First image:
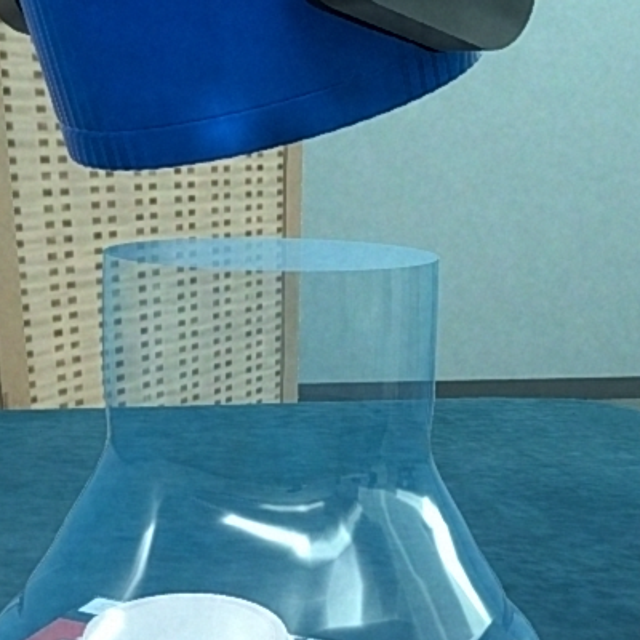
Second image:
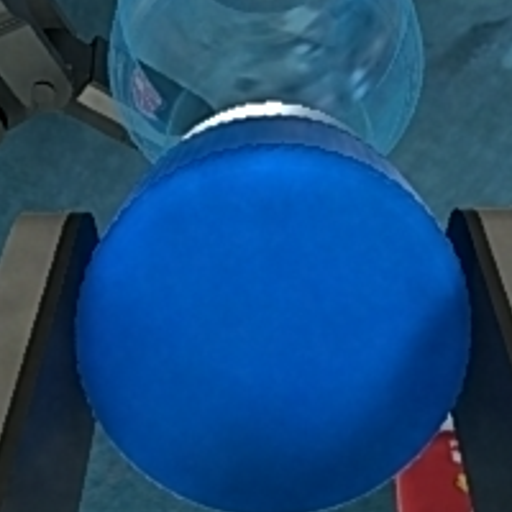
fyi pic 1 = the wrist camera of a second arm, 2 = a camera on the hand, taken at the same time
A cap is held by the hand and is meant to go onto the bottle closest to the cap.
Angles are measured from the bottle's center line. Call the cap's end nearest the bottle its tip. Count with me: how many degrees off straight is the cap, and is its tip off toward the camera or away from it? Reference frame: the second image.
19 degrees, away from the camera.
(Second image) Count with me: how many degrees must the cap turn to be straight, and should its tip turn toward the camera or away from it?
19 degrees, toward the camera.
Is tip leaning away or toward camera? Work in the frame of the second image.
away
